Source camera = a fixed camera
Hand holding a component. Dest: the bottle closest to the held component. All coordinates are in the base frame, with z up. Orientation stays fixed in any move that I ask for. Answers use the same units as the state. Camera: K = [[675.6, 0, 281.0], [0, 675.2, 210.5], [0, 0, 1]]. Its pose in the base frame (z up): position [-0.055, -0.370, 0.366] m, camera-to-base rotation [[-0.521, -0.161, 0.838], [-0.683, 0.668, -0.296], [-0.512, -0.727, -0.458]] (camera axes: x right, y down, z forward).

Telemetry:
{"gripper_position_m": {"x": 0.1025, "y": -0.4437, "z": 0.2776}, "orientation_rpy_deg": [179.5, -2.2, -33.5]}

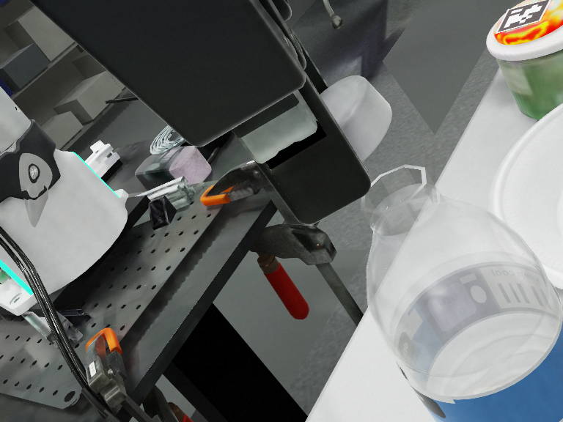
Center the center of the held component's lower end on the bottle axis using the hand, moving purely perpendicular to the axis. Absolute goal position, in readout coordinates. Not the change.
{"x": 0.1142, "y": -0.4542, "z": 0.2776}
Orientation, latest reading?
[179.5, -2.2, -33.5]
